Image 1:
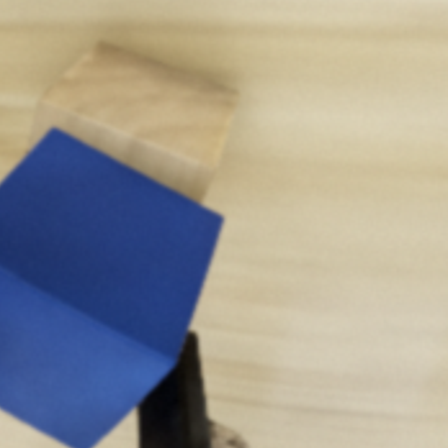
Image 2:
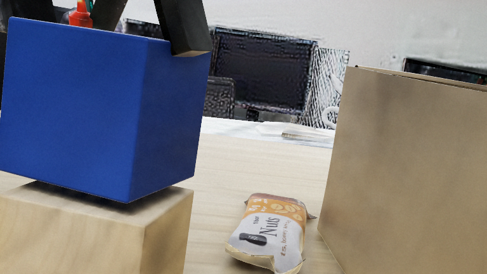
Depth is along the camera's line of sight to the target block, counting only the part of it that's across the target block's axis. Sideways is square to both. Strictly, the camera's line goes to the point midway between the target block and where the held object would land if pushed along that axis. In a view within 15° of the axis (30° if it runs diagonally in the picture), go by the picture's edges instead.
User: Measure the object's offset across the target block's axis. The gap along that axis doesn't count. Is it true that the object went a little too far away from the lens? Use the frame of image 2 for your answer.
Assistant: Yes
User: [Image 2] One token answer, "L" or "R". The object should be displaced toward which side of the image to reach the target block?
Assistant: R
